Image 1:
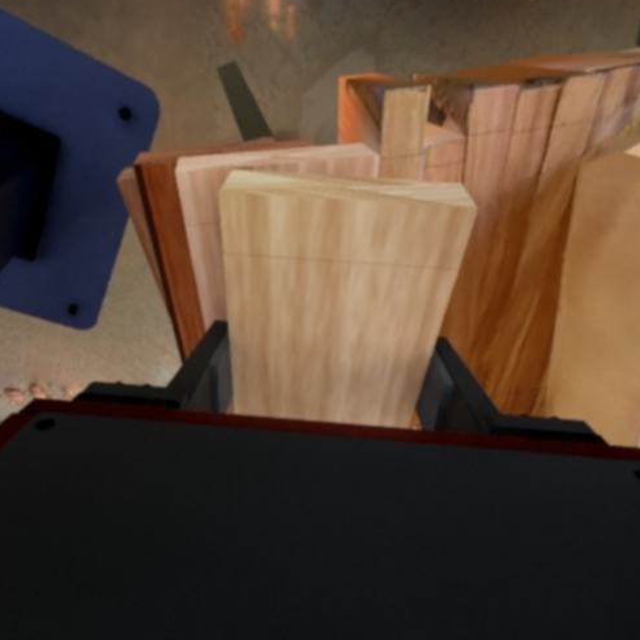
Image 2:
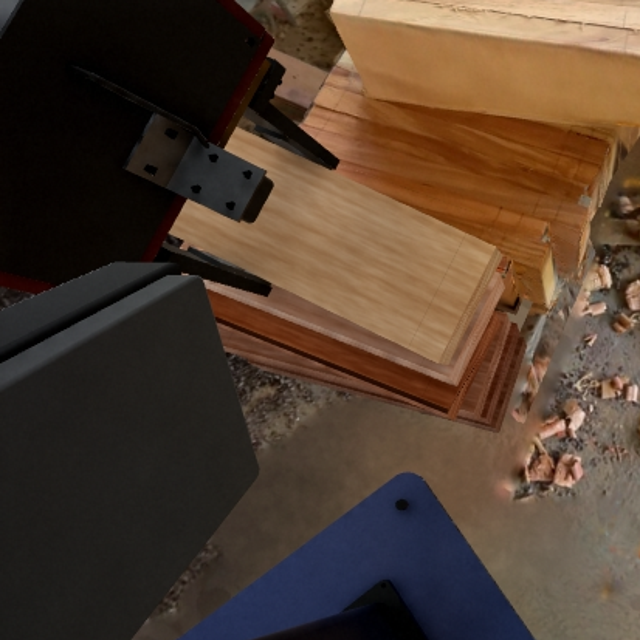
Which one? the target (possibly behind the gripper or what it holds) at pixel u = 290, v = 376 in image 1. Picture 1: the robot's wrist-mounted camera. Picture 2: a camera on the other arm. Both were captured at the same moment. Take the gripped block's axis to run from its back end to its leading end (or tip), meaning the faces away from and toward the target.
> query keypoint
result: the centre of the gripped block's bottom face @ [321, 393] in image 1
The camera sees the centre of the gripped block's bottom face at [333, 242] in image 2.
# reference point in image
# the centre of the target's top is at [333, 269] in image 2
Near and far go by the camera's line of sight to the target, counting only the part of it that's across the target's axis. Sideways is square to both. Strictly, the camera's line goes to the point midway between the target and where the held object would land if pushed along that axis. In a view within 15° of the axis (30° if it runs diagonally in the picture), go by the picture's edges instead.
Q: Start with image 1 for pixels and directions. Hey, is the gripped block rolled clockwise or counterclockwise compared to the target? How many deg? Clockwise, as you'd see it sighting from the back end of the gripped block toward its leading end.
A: clockwise, 4°
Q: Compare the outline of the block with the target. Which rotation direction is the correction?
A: Counterclockwise
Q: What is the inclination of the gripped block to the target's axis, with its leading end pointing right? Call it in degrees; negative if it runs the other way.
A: 14
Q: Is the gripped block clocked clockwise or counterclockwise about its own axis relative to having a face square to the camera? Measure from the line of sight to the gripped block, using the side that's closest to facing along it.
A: clockwise
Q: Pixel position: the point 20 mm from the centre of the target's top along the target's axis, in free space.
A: [297, 403]
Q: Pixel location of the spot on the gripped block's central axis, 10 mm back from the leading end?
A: [320, 408]
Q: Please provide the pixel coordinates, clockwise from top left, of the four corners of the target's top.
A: [173, 171], [380, 154], [354, 487], [238, 505]
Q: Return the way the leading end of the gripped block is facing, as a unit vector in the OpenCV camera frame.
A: [0.08, -0.64, 0.77]
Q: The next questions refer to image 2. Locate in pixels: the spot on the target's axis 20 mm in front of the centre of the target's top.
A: [320, 255]
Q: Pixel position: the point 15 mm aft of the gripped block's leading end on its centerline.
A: [321, 236]
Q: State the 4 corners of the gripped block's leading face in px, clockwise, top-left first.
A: [225, 126], [503, 255], [448, 365], [168, 229]
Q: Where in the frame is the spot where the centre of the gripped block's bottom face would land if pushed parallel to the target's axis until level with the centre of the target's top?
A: [343, 254]
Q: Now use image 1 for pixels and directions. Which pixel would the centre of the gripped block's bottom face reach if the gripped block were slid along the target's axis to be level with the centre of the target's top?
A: [314, 373]
